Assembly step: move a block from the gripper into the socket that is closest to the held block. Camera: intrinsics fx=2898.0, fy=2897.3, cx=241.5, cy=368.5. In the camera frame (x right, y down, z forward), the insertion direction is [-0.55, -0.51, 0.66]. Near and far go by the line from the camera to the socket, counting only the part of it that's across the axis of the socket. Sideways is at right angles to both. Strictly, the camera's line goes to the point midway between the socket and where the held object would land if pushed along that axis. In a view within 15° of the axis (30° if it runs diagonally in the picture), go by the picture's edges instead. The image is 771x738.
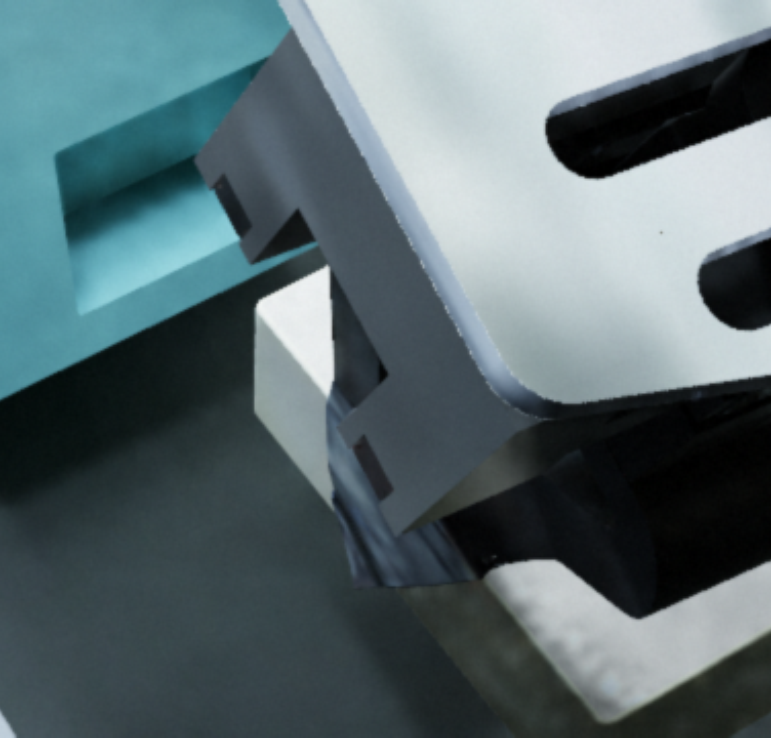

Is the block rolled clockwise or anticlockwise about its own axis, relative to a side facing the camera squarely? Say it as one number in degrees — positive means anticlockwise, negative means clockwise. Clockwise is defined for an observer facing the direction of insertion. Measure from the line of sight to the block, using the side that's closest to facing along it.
-27
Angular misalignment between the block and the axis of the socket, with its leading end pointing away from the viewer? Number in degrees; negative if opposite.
-10
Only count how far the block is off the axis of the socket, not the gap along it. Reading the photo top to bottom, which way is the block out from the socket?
Toward the top
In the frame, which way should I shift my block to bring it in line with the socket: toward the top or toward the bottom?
bottom
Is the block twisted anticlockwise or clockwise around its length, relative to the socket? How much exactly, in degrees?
2° anticlockwise
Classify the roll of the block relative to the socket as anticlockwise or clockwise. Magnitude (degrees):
2° anticlockwise
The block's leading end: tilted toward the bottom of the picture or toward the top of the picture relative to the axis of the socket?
Up
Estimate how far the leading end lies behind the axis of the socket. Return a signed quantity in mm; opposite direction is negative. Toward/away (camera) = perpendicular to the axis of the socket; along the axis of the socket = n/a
+1.6
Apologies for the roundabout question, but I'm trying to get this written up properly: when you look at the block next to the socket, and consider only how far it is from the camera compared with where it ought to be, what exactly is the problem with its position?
It's too far from the camera
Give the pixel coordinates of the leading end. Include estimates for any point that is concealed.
[368, 295]
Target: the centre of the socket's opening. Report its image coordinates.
[200, 174]
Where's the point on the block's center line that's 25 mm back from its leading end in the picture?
[488, 432]
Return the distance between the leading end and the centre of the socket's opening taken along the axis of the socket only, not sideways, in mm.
33.7
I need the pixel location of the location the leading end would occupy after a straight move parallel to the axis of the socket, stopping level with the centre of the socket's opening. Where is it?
[218, 166]
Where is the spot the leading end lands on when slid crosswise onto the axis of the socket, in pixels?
[350, 304]
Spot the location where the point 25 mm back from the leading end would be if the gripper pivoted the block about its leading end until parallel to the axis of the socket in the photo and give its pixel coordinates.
[492, 401]
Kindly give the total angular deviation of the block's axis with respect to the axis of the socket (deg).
12
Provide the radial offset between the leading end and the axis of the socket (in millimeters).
2.8
